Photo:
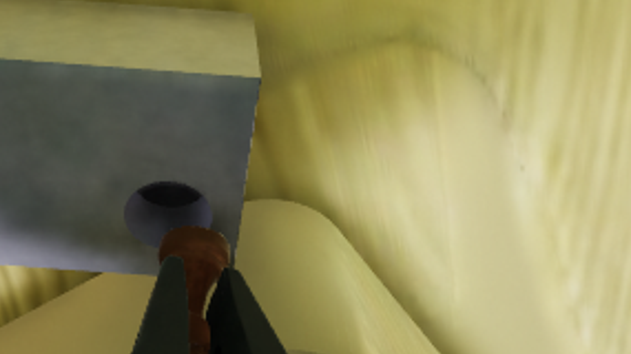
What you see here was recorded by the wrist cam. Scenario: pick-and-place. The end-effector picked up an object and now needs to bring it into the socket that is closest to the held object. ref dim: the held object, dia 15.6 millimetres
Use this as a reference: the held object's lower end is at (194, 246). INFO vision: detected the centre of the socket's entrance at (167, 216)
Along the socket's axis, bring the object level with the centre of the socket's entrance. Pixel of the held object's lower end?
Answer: (194, 230)

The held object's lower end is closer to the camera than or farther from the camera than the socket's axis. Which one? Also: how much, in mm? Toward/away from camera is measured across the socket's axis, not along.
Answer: 3.8 mm farther

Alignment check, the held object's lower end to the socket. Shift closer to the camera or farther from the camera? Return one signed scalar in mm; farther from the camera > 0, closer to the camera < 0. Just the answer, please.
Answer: -3.8

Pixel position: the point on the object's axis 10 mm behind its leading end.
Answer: (191, 286)

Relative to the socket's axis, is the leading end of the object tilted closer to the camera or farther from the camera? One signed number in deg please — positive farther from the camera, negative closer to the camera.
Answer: -12

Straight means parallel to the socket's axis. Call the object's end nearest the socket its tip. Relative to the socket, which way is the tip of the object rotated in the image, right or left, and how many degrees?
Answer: Right, 3 degrees

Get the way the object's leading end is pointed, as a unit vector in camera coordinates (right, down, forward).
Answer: [0.09, -0.67, 0.74]

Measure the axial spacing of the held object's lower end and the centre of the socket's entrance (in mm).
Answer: 5.0

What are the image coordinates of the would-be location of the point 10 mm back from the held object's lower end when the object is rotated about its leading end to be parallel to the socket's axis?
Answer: (193, 279)
